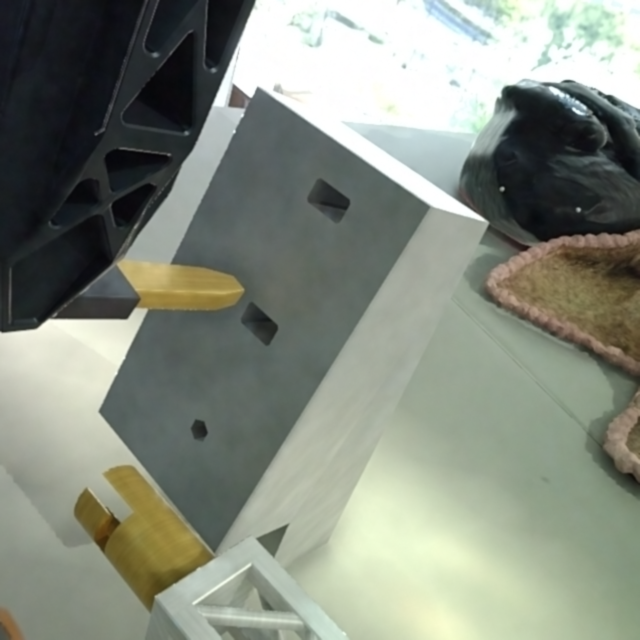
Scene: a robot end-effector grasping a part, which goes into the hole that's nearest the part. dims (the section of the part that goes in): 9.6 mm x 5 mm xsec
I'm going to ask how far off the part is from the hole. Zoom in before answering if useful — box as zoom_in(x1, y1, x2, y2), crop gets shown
zoom_in(130, 210, 320, 400)
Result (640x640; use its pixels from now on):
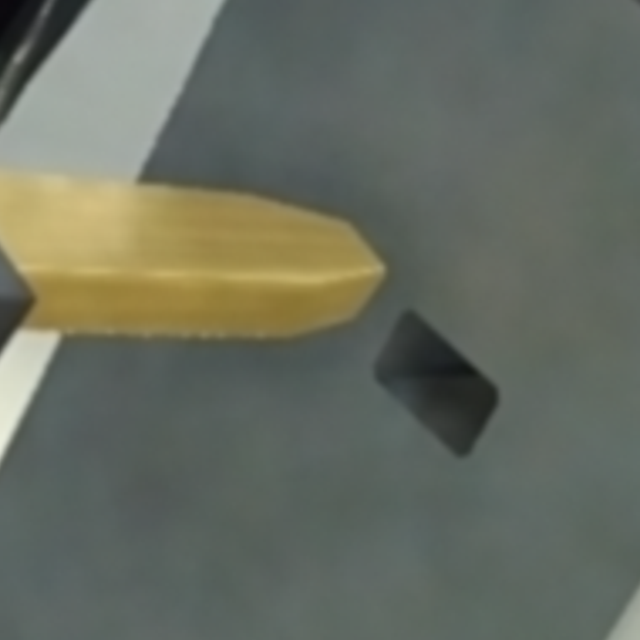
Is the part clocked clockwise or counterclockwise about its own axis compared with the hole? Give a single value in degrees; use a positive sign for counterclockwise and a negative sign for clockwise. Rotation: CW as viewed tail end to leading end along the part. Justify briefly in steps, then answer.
Across its leading end, its midline runs from (332, 297) to (371, 244)
Matched to the hole, that would run from (335, 300) to (368, 241)
So it's rolled about 8° clockwise
Final answer: -8
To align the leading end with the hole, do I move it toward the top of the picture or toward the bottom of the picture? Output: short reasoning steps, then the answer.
Leading end at (351, 271), hole at (435, 383)
Gap along the axis ≈ 6.3 mm
Pushed straight in, it lands at (409, 272)
Its miss has a component of 110.8 px toward the top of the picture
Scale that way ≈ 14.04 px/mm
Offset = 110.8 / 14.04 = 7.9 mm
Final answer: Down
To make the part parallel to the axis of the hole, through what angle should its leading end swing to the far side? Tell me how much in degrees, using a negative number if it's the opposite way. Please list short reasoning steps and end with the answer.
If it were straight, the part would be seen about 41° from end-on
It's seen about 40° from end-on
Its tail end leans 41 - 40 = 1° to the near side, so its leading end points to the far side
Final answer: -1
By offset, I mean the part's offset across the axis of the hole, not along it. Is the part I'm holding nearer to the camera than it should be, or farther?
It's farther than it should be.
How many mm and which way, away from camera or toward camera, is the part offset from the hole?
2.3 mm away from the camera.
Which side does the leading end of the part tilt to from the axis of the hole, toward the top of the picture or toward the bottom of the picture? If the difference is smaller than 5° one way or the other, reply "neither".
neither
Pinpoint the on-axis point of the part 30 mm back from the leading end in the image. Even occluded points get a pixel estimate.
(17, 250)
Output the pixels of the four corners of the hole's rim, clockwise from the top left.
(406, 303), (504, 393), (464, 463), (368, 373)
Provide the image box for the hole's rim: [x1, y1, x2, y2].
[368, 303, 504, 463]
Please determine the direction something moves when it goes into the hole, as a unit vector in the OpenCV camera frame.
[0.56, -0.02, 0.83]
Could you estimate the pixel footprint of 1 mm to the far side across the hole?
11.0
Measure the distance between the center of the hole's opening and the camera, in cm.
16.3 cm
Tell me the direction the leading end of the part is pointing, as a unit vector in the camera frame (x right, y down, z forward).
[0.54, 0.00, 0.84]
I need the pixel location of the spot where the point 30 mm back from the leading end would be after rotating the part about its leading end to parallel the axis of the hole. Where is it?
(11, 262)
